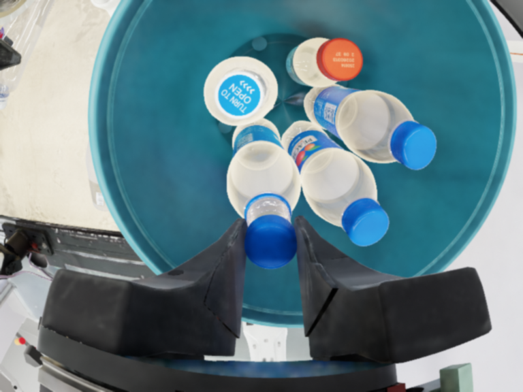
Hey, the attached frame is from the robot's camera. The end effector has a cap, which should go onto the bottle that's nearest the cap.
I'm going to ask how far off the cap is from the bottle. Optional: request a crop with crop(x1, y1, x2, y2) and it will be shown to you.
crop(230, 200, 330, 300)
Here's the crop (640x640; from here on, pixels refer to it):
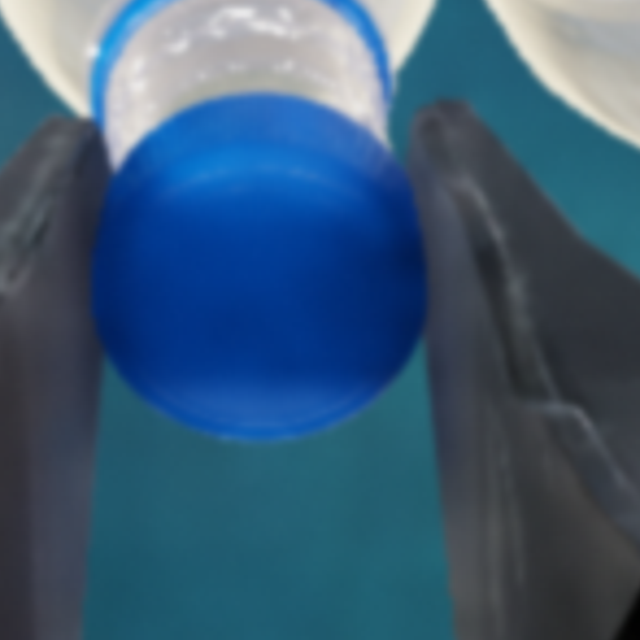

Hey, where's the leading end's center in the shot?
(259, 241)

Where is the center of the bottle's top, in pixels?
(253, 170)

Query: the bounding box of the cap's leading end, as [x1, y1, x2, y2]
[97, 91, 421, 379]

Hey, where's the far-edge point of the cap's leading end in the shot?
(278, 378)

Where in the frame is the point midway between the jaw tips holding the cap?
(254, 91)

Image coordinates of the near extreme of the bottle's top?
(236, 58)

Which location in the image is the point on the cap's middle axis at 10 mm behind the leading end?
(259, 292)

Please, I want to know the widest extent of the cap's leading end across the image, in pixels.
324

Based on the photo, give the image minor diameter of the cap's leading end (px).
286

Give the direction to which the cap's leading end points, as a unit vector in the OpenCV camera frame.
[0.03, -0.29, 0.96]

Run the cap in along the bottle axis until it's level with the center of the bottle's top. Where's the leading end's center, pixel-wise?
(255, 216)

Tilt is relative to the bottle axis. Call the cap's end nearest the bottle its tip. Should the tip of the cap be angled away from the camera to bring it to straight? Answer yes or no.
no

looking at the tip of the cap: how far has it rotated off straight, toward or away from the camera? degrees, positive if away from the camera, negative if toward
+10.9°

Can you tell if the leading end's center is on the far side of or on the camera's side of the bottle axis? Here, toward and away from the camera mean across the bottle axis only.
far side

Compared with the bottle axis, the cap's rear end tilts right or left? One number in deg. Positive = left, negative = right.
3.8
